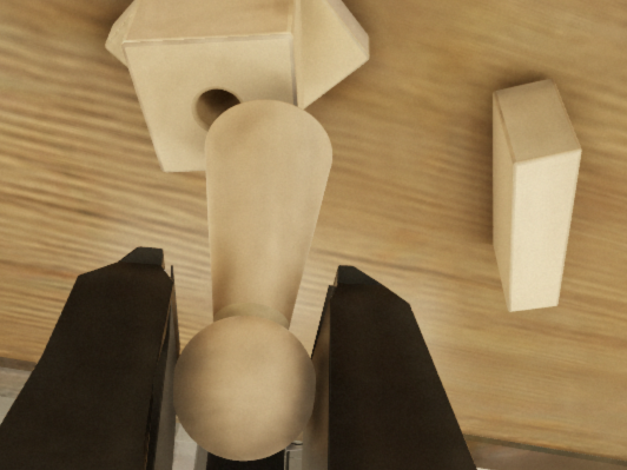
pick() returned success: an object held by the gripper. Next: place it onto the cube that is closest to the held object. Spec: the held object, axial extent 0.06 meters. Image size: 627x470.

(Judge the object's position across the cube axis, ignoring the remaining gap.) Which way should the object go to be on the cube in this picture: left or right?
left
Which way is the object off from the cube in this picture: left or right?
right
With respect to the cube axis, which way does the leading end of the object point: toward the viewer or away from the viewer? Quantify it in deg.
toward, 1 deg
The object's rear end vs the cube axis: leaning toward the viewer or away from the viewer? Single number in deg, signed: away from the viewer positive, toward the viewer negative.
1
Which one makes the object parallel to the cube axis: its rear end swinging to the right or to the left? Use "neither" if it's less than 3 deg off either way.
neither
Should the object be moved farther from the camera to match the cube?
No
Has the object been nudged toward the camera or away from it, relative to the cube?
Away from it
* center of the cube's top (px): (218, 111)
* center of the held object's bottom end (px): (268, 154)
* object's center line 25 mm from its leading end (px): (258, 253)
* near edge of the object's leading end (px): (278, 99)
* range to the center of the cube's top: 11.9 cm
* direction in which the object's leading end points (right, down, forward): [0.05, -0.83, 0.55]
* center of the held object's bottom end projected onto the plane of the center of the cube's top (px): (270, 127)
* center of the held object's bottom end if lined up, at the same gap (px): (214, 138)
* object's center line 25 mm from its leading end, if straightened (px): (260, 251)
